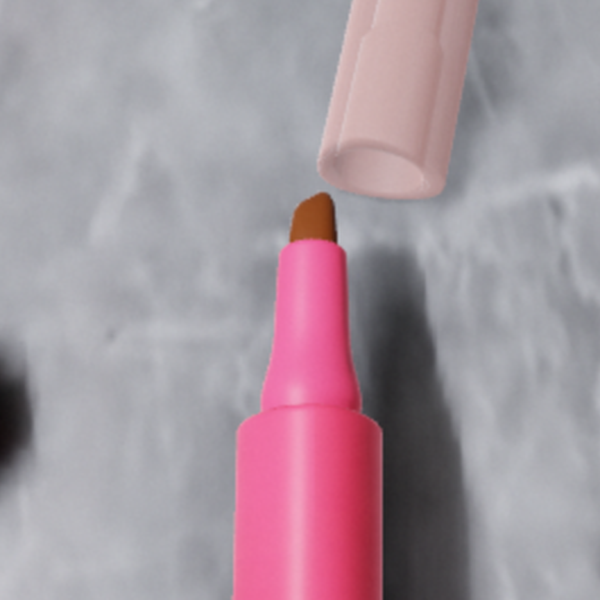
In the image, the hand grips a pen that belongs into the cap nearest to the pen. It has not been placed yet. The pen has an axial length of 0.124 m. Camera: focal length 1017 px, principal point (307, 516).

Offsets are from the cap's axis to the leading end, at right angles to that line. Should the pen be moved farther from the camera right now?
Yes
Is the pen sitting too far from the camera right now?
No
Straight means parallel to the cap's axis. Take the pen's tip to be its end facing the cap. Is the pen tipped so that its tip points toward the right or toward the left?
Its tip points toward the left.
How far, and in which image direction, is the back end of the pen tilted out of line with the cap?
10° to the right
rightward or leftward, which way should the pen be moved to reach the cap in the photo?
rightward
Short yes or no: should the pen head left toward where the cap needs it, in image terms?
No
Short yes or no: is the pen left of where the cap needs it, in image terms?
Yes
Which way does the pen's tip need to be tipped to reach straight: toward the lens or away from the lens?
Toward the lens, by 5°.
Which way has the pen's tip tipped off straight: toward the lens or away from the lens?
Away from the lens, by 5°.
